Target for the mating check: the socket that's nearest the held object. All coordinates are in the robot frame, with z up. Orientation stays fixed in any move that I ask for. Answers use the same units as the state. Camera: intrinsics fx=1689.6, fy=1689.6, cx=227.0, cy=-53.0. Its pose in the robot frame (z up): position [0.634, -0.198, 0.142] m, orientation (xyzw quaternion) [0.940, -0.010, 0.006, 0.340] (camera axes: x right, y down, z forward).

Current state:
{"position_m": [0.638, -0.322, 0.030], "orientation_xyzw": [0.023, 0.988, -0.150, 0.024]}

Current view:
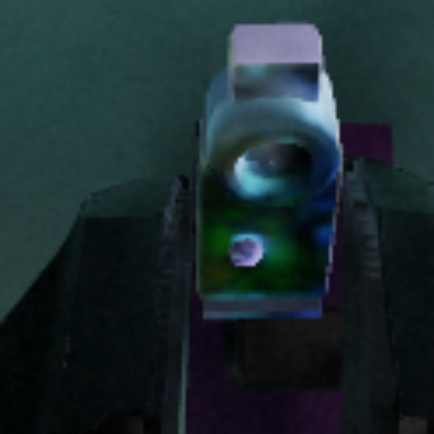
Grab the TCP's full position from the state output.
[0.638, -0.322, 0.030]
